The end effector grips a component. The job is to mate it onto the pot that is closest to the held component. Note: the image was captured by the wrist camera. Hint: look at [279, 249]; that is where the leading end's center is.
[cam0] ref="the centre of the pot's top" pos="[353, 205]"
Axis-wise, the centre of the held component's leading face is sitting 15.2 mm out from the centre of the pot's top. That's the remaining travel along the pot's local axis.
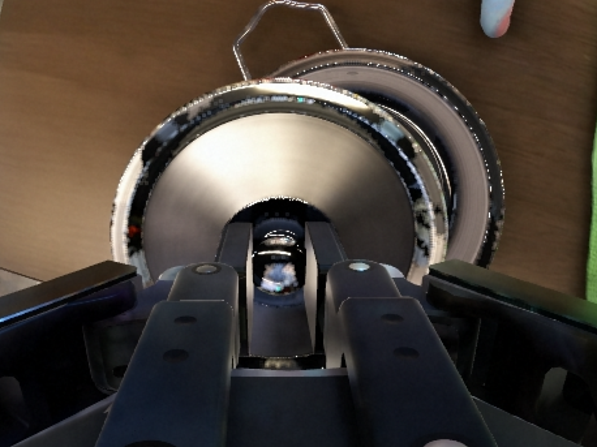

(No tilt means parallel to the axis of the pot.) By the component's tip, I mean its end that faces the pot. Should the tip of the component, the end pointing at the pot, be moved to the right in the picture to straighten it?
Yes
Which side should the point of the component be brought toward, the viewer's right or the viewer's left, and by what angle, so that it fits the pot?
The viewer's right, 6.5°
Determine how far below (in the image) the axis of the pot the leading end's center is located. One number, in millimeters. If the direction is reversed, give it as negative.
11.4
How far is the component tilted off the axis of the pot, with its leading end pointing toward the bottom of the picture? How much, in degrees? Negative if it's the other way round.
-16.3
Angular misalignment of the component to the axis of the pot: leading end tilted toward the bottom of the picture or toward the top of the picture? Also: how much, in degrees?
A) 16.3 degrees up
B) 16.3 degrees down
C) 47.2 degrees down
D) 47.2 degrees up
A
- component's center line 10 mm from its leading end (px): [279, 265]
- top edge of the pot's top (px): [353, 46]
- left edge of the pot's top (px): [197, 203]
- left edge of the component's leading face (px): [136, 251]
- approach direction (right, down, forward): [0.13, -0.07, 0.99]
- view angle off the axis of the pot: 6.0 degrees
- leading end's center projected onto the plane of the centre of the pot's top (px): [284, 240]
